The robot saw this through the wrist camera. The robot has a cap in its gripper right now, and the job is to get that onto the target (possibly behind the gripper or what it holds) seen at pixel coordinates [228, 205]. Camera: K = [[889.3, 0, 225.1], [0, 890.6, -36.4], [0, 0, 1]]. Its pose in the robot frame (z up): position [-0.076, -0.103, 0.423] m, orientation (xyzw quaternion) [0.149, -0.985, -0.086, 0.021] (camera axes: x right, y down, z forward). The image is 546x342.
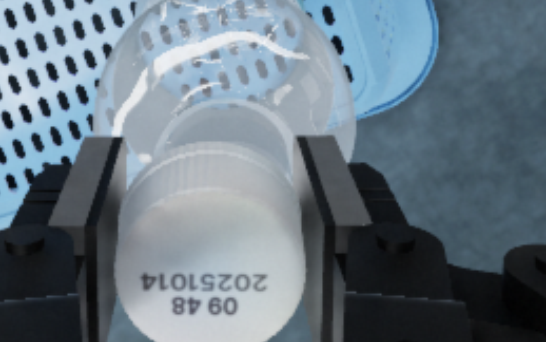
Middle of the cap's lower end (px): (210, 225)
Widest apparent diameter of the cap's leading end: 184 px
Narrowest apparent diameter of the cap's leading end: 164 px
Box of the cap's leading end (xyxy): [118, 140, 301, 305]
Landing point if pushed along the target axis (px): (210, 188)
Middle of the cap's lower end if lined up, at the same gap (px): (229, 244)
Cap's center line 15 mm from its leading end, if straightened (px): (210, 272)
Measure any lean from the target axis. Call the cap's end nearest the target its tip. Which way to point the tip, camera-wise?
Away from the camera.
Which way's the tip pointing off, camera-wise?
Toward the camera.
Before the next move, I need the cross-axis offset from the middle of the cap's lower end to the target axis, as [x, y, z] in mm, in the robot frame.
[-4.1, 2.3, 0.0]
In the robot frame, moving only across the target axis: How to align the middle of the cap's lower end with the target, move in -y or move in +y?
+y
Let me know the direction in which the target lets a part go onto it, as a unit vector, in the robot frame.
[0.00, 0.00, -1.00]
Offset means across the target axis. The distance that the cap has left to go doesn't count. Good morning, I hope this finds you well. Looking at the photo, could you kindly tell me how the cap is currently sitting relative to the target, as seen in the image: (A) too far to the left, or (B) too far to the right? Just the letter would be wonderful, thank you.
A
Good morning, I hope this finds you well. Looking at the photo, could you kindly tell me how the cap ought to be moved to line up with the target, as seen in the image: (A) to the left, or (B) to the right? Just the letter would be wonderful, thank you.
B
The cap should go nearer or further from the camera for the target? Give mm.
Further, 3 mm.
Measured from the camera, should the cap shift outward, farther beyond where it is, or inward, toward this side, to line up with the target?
Outward
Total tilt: 4°
